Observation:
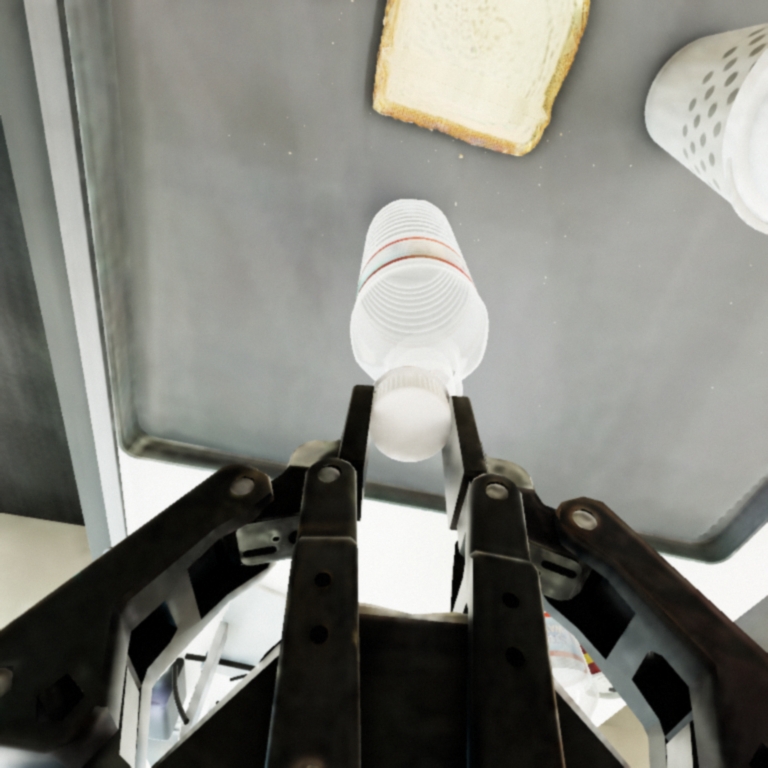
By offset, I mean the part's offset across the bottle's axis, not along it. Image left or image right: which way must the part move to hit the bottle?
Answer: Image right

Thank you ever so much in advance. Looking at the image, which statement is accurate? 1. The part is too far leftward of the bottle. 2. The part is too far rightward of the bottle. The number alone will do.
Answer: 1

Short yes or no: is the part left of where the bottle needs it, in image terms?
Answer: Yes

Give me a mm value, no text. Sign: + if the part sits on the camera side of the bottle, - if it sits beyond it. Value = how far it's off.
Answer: 2

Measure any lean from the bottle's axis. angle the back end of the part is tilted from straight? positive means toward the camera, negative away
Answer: +11°
